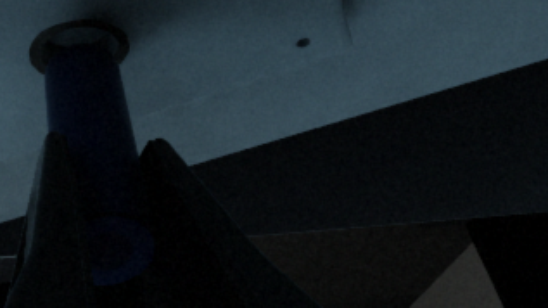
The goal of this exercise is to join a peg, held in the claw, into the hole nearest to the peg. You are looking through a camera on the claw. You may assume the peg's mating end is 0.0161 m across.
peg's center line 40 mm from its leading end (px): (101,208)
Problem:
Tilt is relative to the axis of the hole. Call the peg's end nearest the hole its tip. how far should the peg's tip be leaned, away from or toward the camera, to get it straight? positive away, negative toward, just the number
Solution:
-20°
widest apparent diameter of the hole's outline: 79 px
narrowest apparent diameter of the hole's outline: 47 px
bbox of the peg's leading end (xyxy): [44, 41, 119, 104]
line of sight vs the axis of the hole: 53°
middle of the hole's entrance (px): (80,51)
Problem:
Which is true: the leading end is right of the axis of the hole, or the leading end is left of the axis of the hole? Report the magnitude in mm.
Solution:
0 mm
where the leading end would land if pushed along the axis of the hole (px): (79,52)
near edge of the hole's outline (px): (76,27)
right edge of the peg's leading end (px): (119,68)
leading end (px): (81,74)
